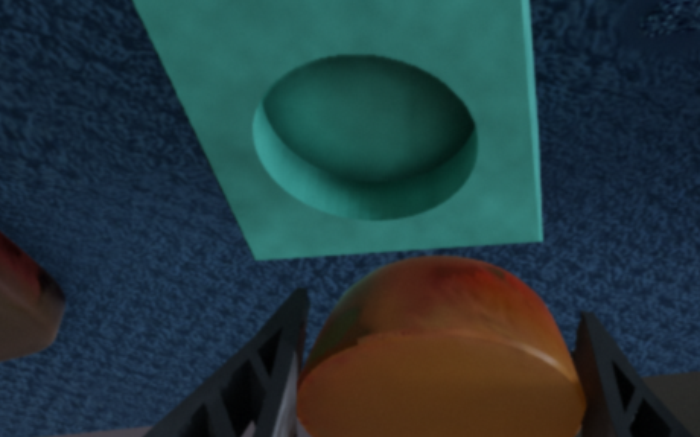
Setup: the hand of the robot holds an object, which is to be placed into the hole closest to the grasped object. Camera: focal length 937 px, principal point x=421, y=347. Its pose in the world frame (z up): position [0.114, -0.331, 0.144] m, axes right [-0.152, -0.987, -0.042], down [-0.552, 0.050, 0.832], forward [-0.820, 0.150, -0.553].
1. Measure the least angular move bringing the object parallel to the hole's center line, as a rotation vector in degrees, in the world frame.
[0, -1, 0]
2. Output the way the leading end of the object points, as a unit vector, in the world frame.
[-0.02, 0.00, -1.00]
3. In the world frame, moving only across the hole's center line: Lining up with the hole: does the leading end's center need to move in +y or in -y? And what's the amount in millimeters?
+y, 14.2 mm
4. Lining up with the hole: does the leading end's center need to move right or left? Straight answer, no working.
Left
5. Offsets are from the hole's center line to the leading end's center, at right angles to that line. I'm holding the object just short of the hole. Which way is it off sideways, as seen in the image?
Right.
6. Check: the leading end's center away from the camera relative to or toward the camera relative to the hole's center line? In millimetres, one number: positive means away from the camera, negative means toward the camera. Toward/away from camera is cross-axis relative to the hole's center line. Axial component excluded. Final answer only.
-2.6
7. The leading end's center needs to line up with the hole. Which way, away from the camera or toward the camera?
Away
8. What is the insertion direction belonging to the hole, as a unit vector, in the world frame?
[0.00, 0.00, -1.00]
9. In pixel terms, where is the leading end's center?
x=442, y=319
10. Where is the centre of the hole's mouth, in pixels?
x=365, y=145
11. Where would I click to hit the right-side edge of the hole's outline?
x=477, y=154
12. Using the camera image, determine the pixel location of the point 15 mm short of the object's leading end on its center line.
x=439, y=406
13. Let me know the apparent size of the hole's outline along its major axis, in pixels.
226 px
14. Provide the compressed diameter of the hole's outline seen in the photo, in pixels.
164 px
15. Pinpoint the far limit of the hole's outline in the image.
x=364, y=220
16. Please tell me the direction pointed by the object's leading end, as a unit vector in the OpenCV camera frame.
[0.04, -0.82, 0.57]
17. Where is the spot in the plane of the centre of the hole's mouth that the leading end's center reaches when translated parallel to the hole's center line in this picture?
x=448, y=140
